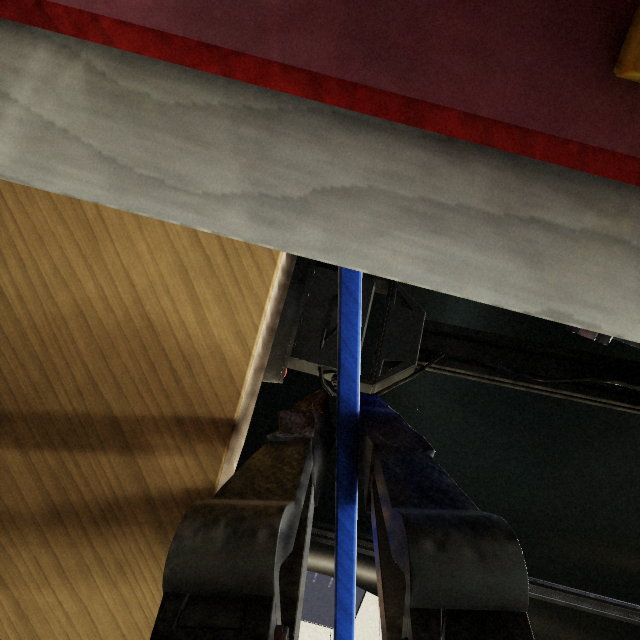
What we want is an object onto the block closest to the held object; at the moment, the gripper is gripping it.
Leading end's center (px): (340, 358)
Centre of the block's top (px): (256, 382)
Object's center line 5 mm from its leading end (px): (353, 358)
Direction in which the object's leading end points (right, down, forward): [-1.00, -0.02, 0.04]
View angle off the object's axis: 89°
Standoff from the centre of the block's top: 28.8 mm
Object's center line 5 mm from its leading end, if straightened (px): (352, 361)
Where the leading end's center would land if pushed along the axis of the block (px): (269, 338)
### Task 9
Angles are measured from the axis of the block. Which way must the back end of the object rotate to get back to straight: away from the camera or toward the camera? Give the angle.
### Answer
Away from the camera, 6°
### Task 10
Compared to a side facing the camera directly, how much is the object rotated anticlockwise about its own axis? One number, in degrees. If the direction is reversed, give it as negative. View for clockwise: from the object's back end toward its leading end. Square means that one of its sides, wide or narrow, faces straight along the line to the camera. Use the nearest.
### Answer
+14
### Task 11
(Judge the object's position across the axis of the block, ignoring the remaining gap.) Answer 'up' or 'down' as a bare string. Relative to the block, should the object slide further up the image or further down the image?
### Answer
down
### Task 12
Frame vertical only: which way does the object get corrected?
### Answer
Toward the bottom
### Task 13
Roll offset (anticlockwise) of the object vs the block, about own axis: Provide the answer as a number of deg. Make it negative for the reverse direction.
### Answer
-2
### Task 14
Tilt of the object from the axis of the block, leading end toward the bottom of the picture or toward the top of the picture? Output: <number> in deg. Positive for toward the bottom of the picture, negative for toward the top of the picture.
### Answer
+15
